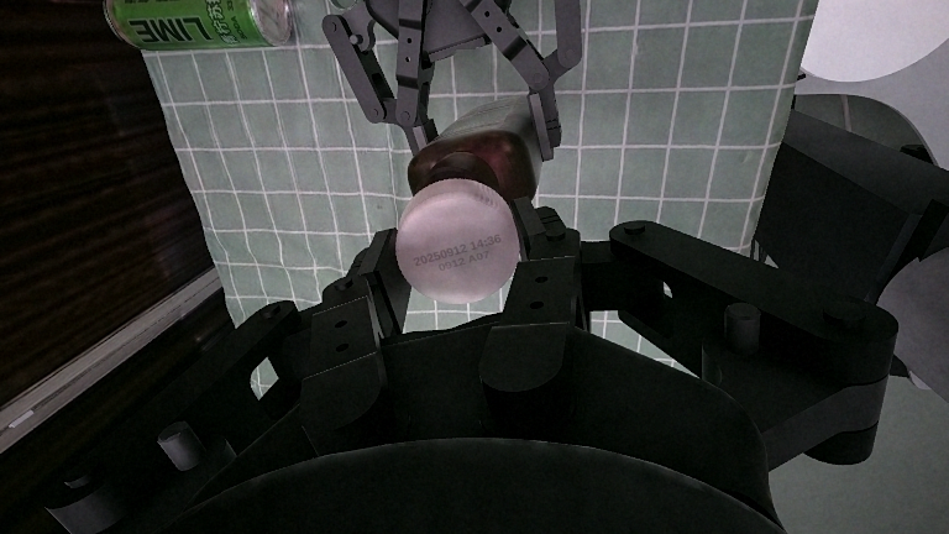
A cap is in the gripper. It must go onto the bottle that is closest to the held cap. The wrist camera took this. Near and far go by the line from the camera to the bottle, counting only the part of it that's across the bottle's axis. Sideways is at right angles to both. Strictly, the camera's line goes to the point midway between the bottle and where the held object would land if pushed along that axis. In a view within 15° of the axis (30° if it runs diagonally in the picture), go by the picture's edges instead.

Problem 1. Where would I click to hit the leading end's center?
[457, 234]
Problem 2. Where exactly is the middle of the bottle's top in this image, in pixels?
[452, 206]
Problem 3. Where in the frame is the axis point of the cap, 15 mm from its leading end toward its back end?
[458, 253]
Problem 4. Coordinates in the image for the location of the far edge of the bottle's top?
[434, 237]
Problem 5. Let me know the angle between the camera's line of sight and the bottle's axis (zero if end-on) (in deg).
25 degrees
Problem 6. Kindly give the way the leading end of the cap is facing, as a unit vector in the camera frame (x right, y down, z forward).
[-0.05, -0.49, 0.87]
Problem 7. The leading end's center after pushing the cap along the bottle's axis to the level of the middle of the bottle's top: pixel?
[474, 203]
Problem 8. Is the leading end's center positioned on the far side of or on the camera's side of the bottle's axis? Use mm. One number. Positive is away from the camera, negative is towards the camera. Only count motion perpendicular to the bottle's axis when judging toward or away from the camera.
-6.4
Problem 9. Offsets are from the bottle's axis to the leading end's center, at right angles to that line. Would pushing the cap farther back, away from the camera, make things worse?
No
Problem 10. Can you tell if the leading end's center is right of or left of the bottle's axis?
Right
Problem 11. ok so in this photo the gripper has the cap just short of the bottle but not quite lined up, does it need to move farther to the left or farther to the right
farther to the left
